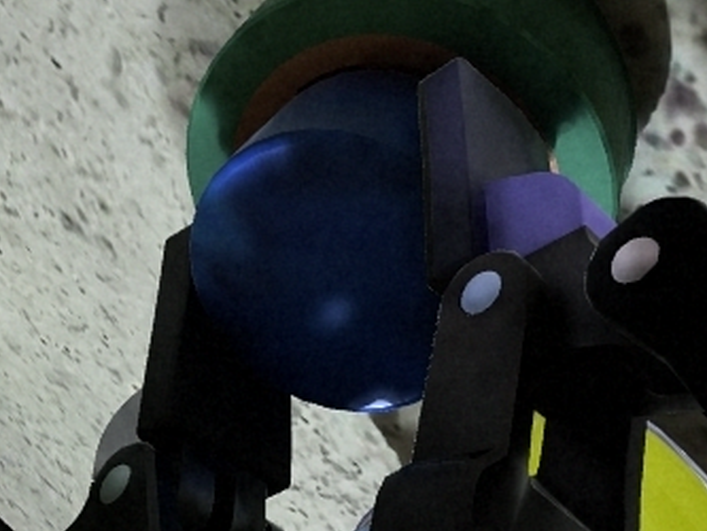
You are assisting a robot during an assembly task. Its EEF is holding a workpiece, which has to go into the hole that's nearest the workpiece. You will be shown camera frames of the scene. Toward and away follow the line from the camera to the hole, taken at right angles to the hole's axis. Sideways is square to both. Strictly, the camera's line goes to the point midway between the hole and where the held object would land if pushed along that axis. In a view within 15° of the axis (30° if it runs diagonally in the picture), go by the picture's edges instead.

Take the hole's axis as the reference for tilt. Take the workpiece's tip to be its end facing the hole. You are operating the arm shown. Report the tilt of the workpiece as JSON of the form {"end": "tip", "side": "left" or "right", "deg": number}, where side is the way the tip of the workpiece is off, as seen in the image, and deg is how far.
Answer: {"end": "tip", "side": "right", "deg": 4.5}
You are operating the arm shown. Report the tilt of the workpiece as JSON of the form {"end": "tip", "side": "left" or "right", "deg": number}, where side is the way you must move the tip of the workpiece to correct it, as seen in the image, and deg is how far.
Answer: {"end": "tip", "side": "left", "deg": 4.5}
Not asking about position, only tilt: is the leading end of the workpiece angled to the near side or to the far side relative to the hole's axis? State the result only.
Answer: Far side
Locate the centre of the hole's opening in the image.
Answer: x=393, y=193
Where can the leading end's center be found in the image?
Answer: x=390, y=200
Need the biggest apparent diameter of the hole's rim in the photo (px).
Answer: 281 px
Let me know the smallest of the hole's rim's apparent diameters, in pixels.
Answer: 237 px
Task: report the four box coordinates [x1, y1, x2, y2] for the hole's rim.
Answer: [258, 63, 533, 311]
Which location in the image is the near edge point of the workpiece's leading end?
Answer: x=447, y=84
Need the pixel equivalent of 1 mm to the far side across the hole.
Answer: 5.6
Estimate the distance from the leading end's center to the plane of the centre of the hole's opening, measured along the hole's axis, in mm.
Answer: 3 mm
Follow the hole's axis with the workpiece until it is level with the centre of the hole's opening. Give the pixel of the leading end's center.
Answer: x=395, y=190
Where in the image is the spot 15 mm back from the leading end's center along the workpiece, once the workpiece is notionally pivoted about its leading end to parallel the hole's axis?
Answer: x=365, y=251
